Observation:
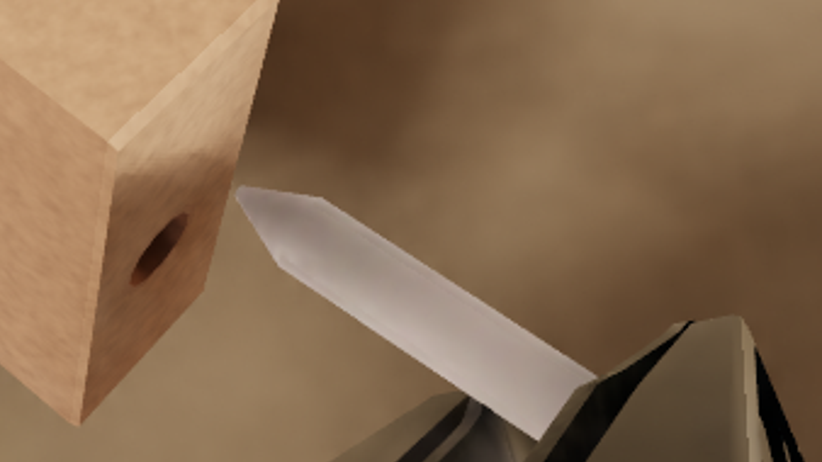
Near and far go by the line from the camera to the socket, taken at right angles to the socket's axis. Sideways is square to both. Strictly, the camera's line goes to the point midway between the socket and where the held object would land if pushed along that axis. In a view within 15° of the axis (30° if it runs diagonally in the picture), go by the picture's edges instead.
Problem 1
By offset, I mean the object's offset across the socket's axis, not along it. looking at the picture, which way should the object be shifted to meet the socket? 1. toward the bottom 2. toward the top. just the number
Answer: 1
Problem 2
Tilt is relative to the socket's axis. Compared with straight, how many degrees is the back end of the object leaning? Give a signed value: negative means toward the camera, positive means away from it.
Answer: -4°
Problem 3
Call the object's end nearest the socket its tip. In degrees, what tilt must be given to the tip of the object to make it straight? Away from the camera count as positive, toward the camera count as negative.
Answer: -4°
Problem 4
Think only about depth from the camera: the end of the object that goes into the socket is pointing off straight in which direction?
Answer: Away from the camera
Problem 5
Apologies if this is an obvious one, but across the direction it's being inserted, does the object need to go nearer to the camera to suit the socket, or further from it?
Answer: further
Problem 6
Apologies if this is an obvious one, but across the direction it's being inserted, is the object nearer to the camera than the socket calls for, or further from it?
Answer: nearer
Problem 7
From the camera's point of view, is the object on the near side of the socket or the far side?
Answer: The near side.
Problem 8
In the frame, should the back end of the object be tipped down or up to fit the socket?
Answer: down
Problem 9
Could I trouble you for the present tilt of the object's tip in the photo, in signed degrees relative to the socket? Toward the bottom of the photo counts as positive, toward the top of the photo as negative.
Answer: +3°
